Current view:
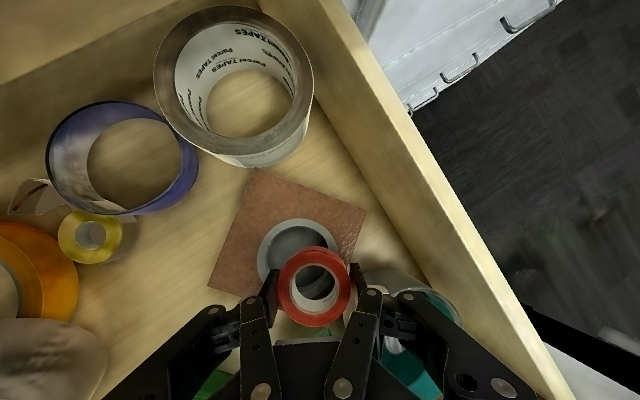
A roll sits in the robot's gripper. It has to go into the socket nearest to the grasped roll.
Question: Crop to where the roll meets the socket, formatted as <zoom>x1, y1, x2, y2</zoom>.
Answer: <zoom>220, 200, 390, 370</zoom>
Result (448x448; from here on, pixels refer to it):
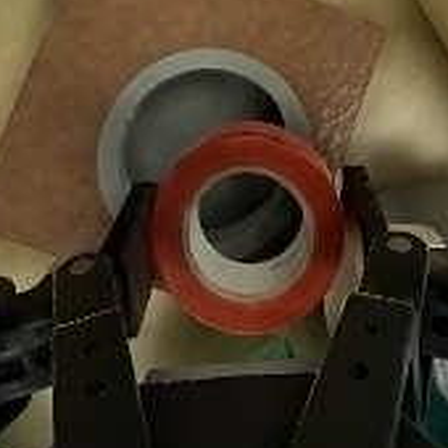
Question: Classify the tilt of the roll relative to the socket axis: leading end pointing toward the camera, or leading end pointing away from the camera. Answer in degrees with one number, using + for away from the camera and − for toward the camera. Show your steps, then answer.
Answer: Leading end at (250, 209)
10 mm back along its center line: (249, 221)
If it were straight, that would be at (253, 222)
The difference has a component of 1.8 px toward the camera
At about 3.48 px/mm, that's 1.8 / 3.48 = 0.5 mm
Its back end leans asin(0.5 / 10) = 3° that way, so its leading end points away from the camera
Answer: 3
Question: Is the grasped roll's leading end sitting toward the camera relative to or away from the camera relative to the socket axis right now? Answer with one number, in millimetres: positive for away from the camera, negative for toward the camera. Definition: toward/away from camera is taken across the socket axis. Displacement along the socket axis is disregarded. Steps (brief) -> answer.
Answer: Leading end at (250, 209), socket at (206, 156)
Gap along the axis ≈ 4.5 mm
Pushed straight in, it lands at (249, 204)
Its miss has a component of 55.1 px away from the camera
Scale that way ≈ 3.2 px/mm
Offset = 55.1 / 3.2 = 17.2 mm
Answer: 17.2
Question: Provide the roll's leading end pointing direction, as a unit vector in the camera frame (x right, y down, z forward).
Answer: [0.02, 0.05, 1.00]
